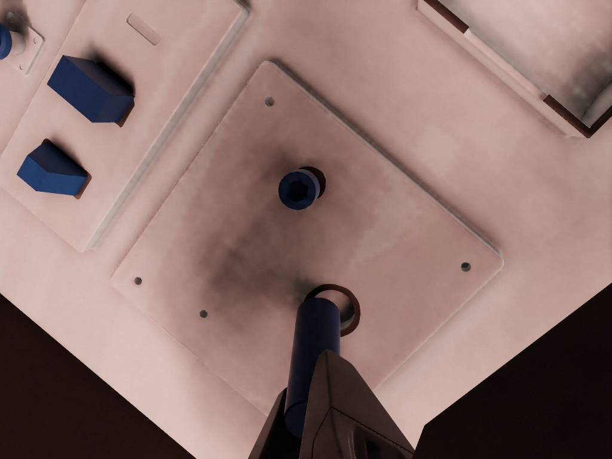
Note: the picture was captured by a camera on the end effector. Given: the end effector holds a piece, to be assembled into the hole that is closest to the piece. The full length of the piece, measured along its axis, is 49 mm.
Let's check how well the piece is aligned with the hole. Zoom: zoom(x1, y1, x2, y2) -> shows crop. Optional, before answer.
zoom(260, 250, 400, 390)
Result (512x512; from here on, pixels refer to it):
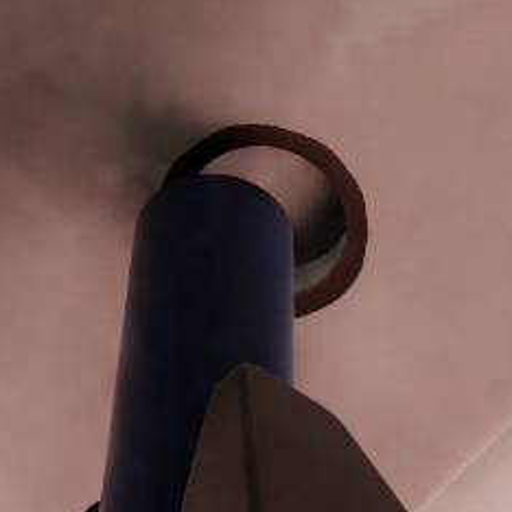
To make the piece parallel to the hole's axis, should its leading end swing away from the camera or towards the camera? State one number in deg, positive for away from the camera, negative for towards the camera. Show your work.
Leading end at (213, 236)
20 mm back along its center line: (205, 369)
If it were straight, that would be at (176, 324)
The difference has a component of 34.9 px away from the camera
At about 9.89 px/mm, that's 34.9 / 9.89 = 3.5 mm
Its back end leans asin(3.5 / 20) = 10° that way, so its leading end points towards the camera
Answer: 10
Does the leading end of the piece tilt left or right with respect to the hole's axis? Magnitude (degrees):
11° left
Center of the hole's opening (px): (263, 224)
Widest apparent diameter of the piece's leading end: 158 px
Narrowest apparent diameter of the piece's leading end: 127 px
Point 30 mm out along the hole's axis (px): (215, 358)
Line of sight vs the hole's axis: 24°
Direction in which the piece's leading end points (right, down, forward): [0.06, -0.45, 0.89]
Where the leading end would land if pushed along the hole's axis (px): (222, 215)
